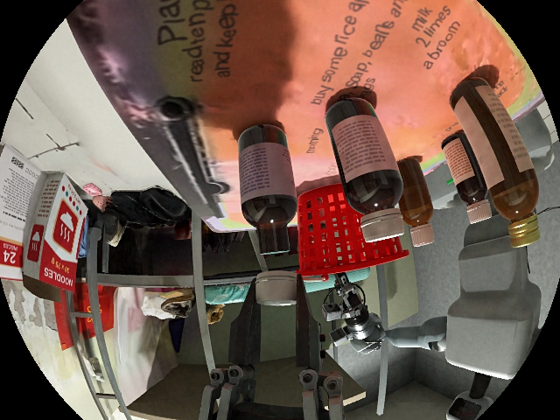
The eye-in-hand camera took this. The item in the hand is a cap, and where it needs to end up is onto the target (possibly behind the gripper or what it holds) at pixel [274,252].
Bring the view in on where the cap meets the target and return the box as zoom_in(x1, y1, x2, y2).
zoom_in(220, 210, 320, 310)
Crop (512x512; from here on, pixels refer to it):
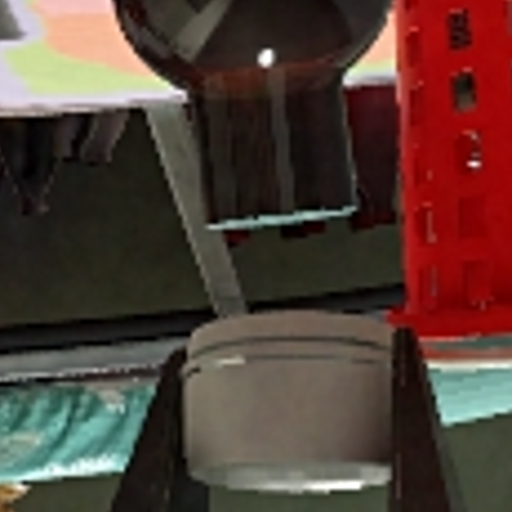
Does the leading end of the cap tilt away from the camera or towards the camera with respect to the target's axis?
Away
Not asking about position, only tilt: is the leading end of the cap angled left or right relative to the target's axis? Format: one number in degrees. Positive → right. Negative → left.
6
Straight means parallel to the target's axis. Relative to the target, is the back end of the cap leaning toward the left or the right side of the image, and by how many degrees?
Toward the left side, 6 degrees
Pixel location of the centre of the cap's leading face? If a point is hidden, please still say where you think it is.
(296, 340)
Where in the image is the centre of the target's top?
(281, 219)
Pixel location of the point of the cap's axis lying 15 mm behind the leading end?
(296, 449)
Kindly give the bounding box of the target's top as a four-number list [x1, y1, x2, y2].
[203, 208, 359, 228]
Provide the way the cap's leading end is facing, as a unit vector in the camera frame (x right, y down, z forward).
[-0.01, -0.82, 0.57]
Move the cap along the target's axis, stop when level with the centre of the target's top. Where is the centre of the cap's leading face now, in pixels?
(281, 217)
